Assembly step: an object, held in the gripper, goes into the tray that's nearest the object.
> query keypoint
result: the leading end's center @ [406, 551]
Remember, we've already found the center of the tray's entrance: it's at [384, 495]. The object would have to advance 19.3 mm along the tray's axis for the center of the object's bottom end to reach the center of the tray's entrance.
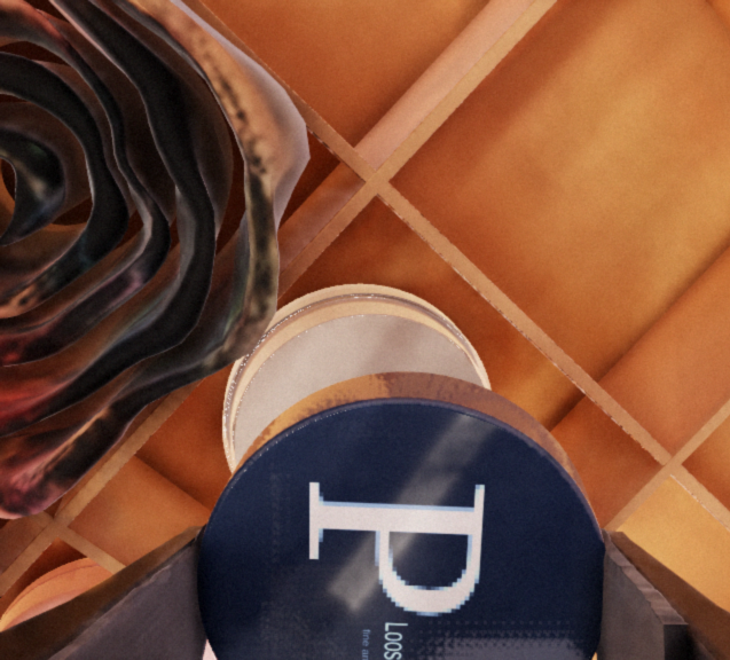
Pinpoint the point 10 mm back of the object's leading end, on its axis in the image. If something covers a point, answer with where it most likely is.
[404, 582]
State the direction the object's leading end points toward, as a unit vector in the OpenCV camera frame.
[0.01, -0.24, 0.97]
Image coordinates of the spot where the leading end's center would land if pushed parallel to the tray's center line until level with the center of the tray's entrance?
[390, 500]
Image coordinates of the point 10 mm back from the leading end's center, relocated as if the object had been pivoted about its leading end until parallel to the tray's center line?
[417, 582]
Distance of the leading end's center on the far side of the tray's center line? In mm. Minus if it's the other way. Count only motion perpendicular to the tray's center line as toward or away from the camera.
+1.5
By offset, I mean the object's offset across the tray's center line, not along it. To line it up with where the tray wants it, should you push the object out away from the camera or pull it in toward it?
Pull in
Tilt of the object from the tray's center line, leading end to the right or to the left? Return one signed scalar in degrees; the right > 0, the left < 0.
+11
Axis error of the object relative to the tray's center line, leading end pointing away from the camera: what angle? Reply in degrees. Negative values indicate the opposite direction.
+5
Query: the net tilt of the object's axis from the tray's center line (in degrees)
12°
